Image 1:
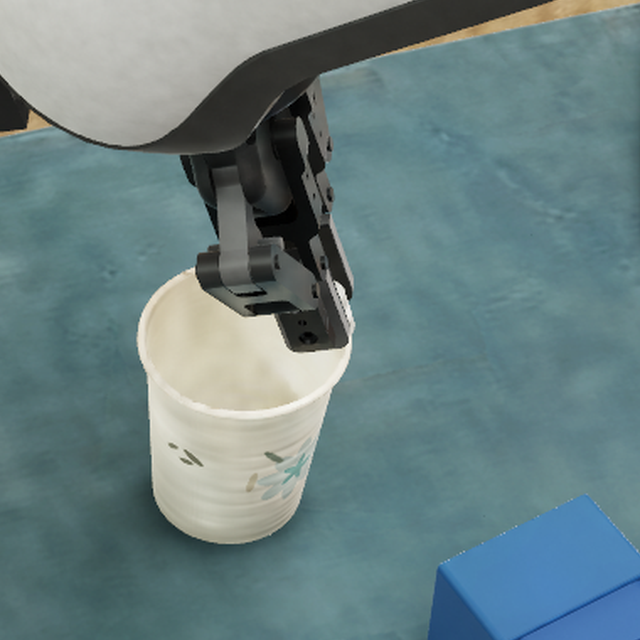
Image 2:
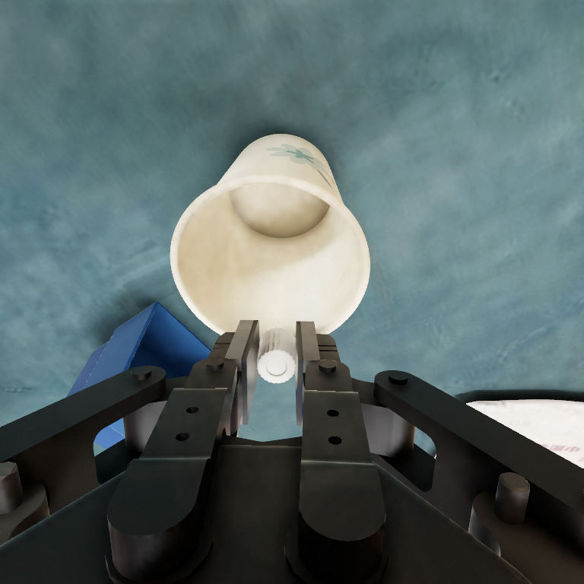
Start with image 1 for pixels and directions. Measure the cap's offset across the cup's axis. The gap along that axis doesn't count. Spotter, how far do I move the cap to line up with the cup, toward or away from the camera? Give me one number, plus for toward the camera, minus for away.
+3 mm
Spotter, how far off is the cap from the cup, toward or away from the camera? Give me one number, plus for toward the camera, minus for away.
-3 mm
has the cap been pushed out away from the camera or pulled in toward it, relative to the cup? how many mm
pushed out away from the camera, 3 mm
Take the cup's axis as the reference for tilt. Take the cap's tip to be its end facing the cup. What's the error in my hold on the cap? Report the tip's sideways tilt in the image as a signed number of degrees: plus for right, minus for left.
14°
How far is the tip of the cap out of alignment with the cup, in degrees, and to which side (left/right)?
14 degrees, right
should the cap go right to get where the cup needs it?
no
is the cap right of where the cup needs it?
yes
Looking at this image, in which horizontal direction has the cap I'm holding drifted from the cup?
To the right.
